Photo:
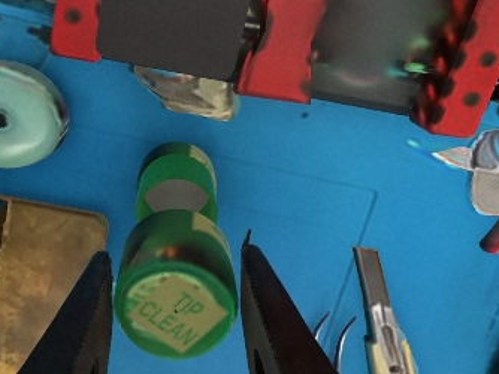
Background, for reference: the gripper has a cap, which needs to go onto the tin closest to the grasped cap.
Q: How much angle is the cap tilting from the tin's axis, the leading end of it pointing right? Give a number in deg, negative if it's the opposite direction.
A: 0
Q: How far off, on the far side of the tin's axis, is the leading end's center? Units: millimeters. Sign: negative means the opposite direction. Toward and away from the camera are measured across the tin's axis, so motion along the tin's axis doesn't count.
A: +3.2
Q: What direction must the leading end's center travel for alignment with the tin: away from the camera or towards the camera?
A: Towards
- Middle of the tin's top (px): (176, 212)
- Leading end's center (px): (176, 258)
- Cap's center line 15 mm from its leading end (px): (175, 304)
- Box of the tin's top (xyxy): [134, 174, 218, 249]
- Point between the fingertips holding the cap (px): (176, 264)
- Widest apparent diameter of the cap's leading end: 107 px
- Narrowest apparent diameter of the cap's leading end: 95 px
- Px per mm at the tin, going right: 3.2
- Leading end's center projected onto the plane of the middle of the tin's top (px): (176, 221)
